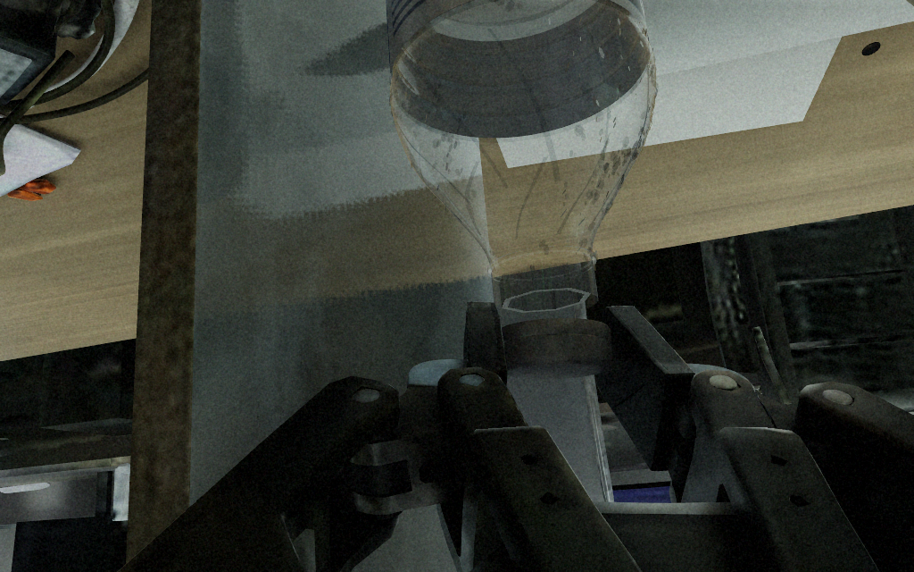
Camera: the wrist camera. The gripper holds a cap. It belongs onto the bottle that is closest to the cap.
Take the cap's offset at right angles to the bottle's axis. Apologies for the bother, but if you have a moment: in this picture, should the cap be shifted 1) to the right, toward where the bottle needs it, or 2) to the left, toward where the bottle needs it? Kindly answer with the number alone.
2

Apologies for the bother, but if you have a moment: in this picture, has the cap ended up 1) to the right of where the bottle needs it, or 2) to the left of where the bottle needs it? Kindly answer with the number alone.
1

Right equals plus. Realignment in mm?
-1 mm

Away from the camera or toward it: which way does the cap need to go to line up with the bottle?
toward

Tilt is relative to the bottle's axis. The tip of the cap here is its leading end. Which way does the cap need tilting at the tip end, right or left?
Left
